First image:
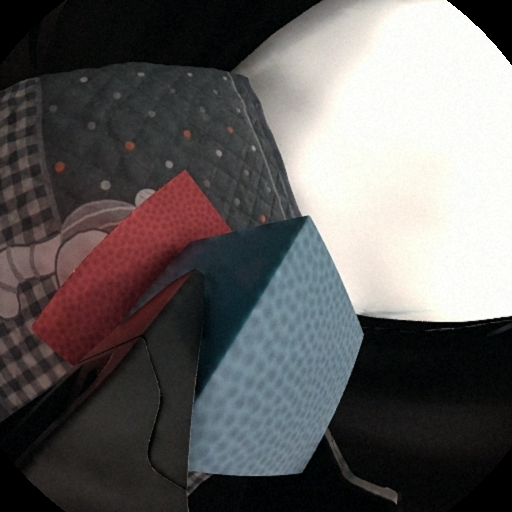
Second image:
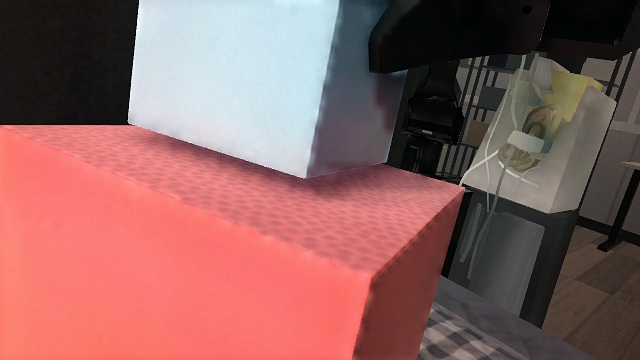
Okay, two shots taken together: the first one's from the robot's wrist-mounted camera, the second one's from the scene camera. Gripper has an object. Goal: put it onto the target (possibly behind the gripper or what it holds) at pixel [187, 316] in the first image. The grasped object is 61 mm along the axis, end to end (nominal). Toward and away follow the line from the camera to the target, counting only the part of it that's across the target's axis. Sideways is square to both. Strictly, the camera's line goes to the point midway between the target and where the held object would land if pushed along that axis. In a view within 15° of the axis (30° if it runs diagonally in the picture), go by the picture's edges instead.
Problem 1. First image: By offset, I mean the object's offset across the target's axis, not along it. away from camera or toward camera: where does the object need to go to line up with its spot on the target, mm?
toward camera, 4 mm
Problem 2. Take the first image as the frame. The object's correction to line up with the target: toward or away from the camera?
Toward
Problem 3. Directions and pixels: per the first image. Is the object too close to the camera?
No.
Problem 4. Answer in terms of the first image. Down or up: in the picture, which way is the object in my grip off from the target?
down
